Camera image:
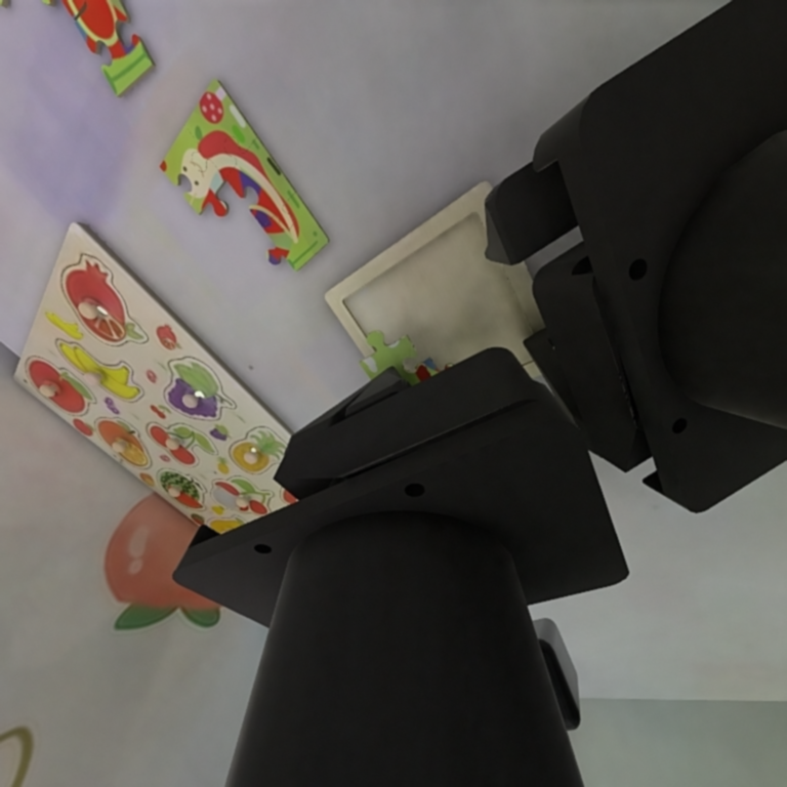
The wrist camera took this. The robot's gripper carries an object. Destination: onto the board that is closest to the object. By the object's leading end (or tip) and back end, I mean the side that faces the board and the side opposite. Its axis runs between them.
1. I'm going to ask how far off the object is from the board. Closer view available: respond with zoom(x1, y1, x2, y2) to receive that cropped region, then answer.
zoom(230, 110, 700, 580)
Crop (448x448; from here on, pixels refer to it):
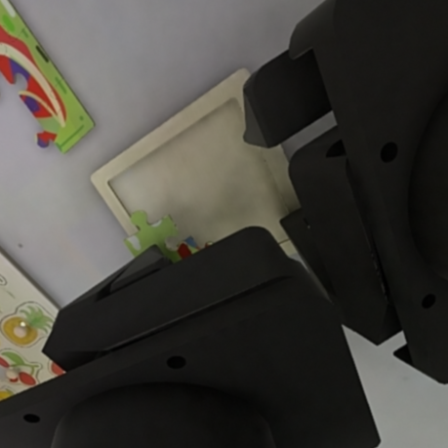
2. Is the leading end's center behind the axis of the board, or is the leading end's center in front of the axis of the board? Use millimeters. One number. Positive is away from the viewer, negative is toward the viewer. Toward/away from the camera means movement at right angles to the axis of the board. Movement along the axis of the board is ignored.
19.0
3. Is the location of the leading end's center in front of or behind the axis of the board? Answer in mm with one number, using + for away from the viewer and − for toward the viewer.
19.0
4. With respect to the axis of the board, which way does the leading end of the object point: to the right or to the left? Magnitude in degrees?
Left, 7°
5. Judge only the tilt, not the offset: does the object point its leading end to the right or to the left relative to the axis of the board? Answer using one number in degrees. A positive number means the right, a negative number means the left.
-7
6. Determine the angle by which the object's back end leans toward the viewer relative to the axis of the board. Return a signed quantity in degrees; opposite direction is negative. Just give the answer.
3
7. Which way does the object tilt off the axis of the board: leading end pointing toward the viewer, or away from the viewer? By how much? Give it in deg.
Away, 3°
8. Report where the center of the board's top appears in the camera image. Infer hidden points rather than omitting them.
(201, 206)
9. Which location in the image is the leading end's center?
(159, 248)
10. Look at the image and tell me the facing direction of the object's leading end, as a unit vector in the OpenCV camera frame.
[0.09, -0.49, 0.87]
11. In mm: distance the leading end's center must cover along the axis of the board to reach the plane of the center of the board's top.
36.0 mm
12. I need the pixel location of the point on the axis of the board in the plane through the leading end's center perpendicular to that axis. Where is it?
(195, 227)
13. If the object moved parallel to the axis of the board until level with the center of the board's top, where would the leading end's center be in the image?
(170, 225)
